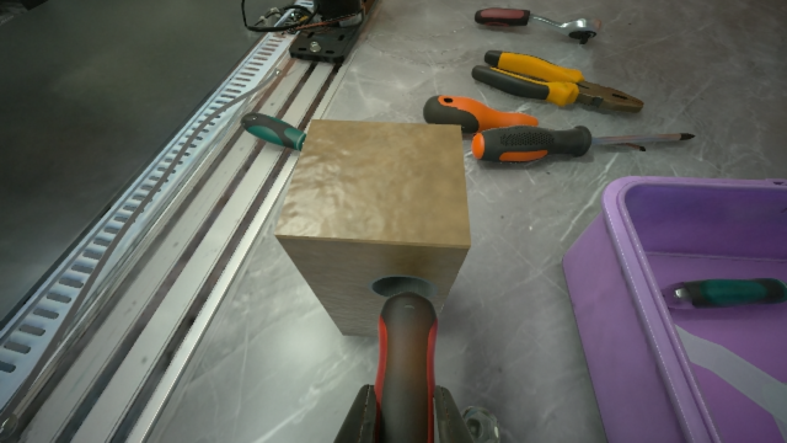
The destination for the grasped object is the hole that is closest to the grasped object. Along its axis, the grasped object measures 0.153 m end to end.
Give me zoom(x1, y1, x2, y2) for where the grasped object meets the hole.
zoom(330, 223, 550, 443)
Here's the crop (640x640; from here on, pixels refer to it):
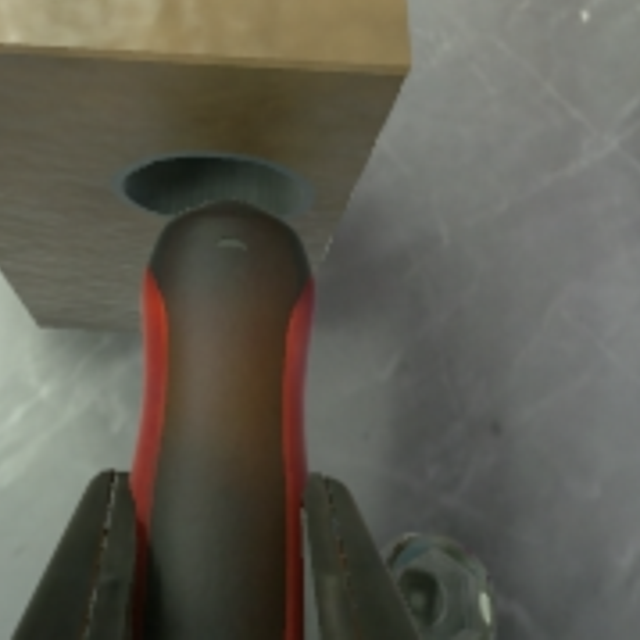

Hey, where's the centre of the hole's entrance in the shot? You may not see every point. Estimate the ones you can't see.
(213, 192)

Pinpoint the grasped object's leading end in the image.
(232, 207)

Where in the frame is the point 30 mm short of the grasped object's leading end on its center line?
(219, 492)

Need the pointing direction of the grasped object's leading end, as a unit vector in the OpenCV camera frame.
[0.07, -0.89, 0.44]

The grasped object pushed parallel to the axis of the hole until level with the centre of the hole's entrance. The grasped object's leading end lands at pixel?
(232, 187)

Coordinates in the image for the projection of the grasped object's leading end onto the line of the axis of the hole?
(212, 212)

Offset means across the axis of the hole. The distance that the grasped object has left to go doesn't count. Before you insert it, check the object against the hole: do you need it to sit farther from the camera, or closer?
Farther

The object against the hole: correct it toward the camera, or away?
away

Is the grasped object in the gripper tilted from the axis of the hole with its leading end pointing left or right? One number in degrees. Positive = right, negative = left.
+0.4

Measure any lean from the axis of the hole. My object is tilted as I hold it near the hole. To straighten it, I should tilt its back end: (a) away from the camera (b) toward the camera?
b

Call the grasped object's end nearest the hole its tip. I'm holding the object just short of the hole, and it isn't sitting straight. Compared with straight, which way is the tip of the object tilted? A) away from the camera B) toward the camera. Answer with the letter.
B

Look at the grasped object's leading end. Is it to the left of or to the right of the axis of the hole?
Right
